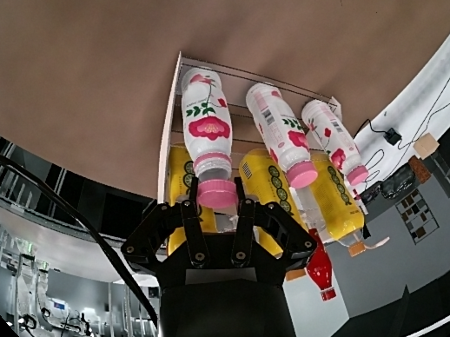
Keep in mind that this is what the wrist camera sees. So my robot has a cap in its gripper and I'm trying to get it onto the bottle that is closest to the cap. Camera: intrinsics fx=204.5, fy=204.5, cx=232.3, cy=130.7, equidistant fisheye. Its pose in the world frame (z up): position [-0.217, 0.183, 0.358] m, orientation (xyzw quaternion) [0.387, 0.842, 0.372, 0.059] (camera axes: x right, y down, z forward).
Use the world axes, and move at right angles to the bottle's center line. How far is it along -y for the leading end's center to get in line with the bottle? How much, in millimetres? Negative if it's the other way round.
+3.1

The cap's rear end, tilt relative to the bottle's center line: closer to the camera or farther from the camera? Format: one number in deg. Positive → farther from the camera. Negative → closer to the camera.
+1.0

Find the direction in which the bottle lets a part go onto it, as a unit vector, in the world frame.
[0.00, 0.00, -1.00]

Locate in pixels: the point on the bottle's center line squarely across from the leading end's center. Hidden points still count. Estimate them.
[216, 188]

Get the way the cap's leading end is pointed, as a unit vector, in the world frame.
[-0.10, 0.07, -0.99]

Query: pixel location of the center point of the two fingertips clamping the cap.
[216, 183]

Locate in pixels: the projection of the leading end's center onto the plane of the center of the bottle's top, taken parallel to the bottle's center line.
[215, 179]

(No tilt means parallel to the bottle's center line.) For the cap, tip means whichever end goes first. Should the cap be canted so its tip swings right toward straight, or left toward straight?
Left

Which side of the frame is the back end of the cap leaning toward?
Left

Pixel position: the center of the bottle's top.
[214, 177]

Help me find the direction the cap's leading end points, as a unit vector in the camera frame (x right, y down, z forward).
[-0.07, -0.70, 0.71]

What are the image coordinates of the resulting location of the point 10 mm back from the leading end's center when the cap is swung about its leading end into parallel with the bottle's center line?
[218, 198]

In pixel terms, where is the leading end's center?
[217, 189]
